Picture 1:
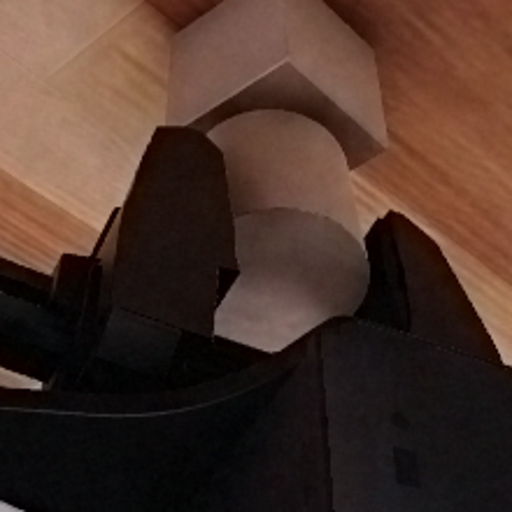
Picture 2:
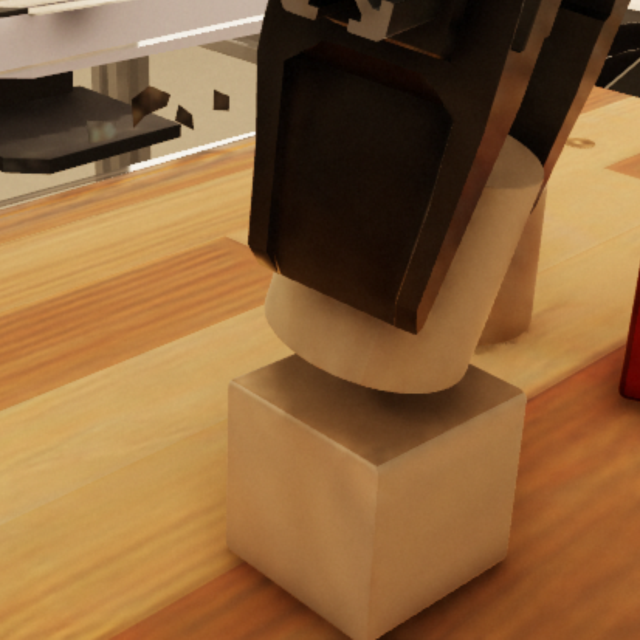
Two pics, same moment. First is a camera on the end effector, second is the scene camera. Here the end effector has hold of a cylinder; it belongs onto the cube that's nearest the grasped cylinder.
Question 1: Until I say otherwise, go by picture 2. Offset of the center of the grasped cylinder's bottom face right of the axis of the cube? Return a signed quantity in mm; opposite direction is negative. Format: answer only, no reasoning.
-2.0
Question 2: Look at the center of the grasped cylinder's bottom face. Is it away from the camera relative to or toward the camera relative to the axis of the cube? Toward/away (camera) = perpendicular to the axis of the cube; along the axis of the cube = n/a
Away
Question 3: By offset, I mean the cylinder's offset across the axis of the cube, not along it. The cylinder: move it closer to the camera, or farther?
Closer
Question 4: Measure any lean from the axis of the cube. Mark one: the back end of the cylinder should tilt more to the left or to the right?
left
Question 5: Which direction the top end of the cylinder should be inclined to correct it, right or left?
It should be inclined to the left.
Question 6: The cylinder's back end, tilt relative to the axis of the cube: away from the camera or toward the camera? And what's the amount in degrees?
0°
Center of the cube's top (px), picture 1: x=277, y=145
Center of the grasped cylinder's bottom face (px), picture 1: x=266, y=179
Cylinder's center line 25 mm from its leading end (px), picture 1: x=275, y=265
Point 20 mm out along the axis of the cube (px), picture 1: x=280, y=230
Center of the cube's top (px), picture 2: x=377, y=383
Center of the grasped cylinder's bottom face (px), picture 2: x=365, y=334
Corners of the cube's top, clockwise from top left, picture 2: x=224, y=377, x=377, y=315, x=531, y=390, x=377, y=468
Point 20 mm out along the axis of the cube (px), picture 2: x=386, y=250
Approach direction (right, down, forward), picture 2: [-0.03, 0.90, 0.44]
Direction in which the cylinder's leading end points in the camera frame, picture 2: [-0.28, 0.85, 0.44]
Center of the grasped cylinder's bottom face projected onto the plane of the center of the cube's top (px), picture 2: x=363, y=376
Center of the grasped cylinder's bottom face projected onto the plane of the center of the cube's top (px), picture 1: x=266, y=152
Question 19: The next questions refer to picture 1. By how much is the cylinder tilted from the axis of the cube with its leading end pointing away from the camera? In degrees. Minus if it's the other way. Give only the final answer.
14
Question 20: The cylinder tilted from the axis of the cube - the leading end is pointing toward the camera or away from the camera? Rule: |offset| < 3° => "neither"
Away
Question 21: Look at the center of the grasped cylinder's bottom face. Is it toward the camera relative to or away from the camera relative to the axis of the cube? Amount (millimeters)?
Away, 1.7 mm
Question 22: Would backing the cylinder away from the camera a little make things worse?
Yes
